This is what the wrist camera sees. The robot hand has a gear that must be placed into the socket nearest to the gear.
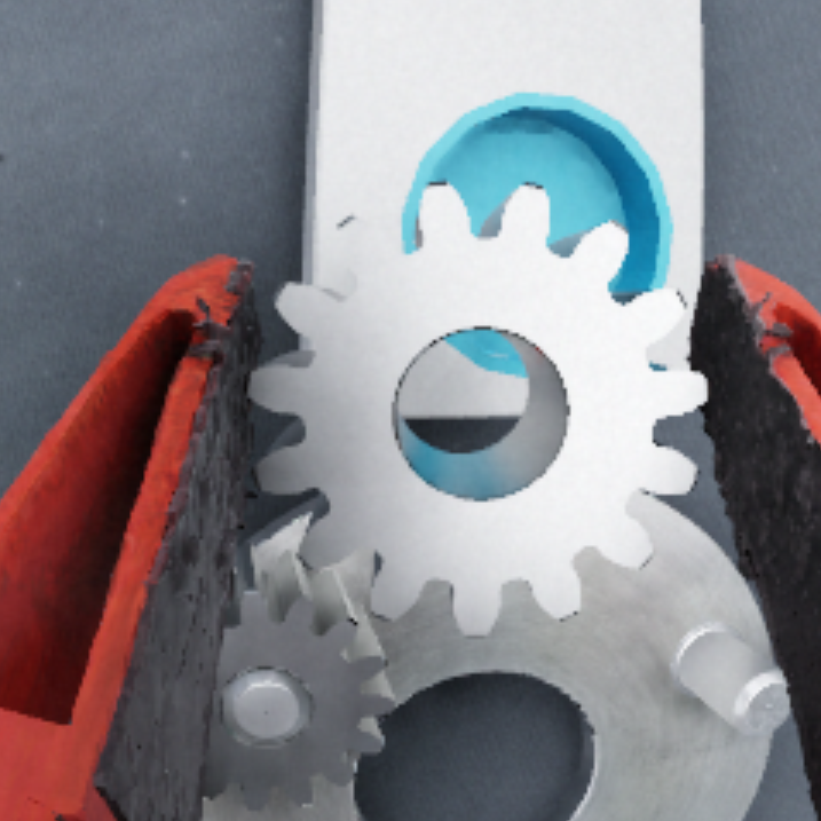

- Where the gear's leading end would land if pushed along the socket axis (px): (382, 341)
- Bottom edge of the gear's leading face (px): (461, 566)
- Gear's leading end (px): (461, 388)
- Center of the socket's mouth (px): (543, 235)
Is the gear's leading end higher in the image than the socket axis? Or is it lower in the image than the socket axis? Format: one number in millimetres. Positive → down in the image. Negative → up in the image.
17.7
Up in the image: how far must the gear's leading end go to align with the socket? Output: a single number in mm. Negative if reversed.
17.7
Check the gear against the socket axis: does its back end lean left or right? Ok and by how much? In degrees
Left, 10.3°
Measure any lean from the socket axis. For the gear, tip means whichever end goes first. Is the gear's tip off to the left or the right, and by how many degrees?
The right, 10.3°
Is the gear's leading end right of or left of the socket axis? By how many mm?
Left, 28.3 mm
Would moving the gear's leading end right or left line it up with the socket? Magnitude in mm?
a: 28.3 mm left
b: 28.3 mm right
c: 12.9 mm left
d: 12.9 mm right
b
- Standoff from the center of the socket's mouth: 53.3 mm
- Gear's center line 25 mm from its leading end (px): (481, 414)
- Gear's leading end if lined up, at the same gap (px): (685, 232)
